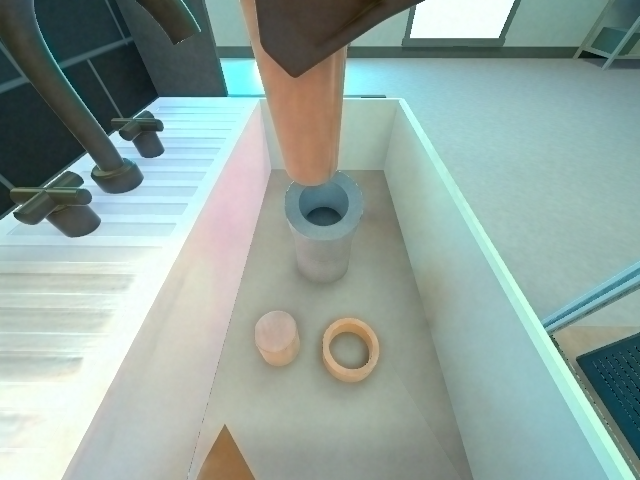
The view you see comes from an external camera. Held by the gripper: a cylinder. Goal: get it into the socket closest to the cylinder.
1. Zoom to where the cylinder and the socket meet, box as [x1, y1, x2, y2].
[200, 40, 440, 280]
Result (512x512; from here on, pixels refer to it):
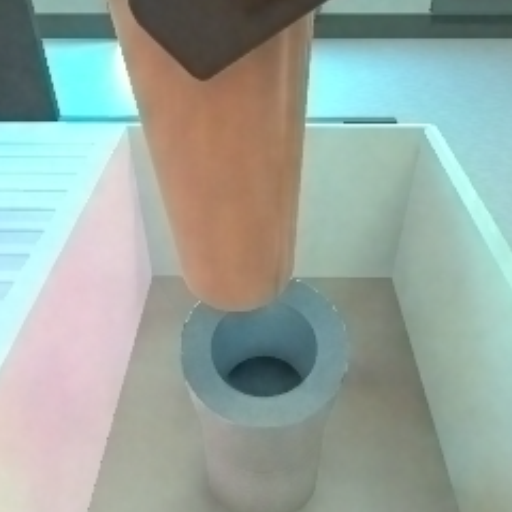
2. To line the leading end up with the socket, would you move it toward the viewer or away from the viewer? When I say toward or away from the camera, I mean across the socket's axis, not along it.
Toward
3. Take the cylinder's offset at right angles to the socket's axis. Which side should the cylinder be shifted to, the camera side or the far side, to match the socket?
The camera side, 16.4 mm.
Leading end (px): (237, 261)
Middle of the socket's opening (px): (263, 347)
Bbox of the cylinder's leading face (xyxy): [181, 214, 293, 311]
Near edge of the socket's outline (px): (266, 397)
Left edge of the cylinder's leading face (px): (181, 264)
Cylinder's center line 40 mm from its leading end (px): (225, 133)
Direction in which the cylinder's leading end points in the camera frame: [0.02, 0.29, 0.96]
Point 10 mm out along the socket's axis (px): (264, 330)
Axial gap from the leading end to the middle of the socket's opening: 17.4 mm
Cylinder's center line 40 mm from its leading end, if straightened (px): (227, 133)
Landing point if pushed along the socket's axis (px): (240, 297)
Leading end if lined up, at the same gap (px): (264, 316)
